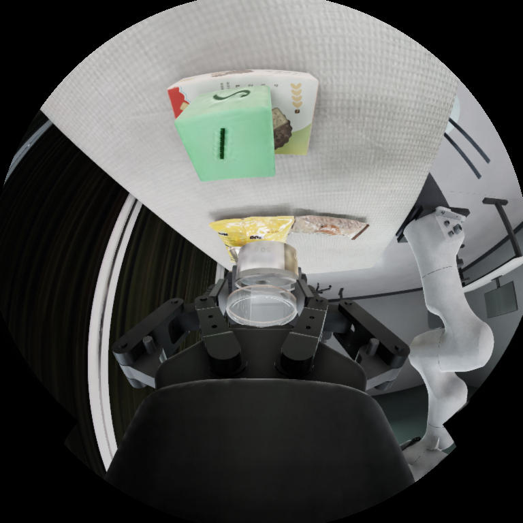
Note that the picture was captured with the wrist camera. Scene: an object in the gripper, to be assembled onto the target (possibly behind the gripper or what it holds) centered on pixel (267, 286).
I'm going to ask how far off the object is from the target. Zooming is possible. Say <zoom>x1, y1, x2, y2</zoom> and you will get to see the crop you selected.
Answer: <zoom>180, 230, 330, 380</zoom>
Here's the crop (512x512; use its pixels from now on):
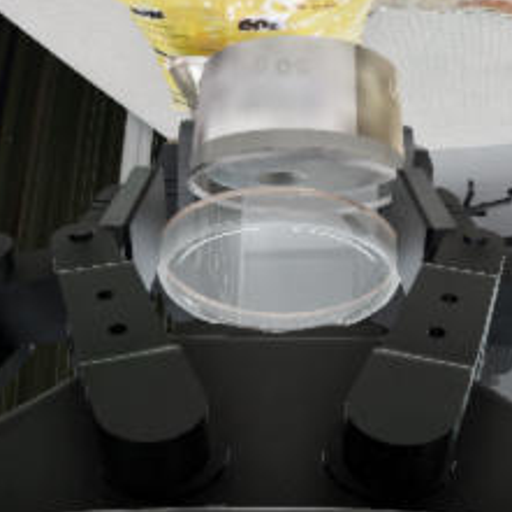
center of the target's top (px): [297, 192]
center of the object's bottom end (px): [279, 260]
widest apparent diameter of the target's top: 220 px
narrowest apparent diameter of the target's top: 58 px
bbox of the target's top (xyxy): [186, 158, 407, 216]
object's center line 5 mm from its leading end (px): [279, 276]
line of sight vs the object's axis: 59°
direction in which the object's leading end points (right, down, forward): [0.02, -0.70, 0.71]
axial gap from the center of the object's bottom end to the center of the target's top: 18.3 mm
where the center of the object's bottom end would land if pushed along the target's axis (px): [280, 192]
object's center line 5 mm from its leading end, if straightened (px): [279, 279]
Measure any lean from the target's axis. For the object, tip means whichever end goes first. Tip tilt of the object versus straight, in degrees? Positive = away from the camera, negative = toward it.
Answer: +23°
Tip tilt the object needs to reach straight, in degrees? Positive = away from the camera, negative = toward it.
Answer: -23°
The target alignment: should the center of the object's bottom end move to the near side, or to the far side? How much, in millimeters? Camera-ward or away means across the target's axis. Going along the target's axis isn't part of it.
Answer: Can't tell exactly from this view: somewhere between 4.0 mm to the near side and 7.0 mm to the far side. A closer look or another angle would help.
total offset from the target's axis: 4.3 mm
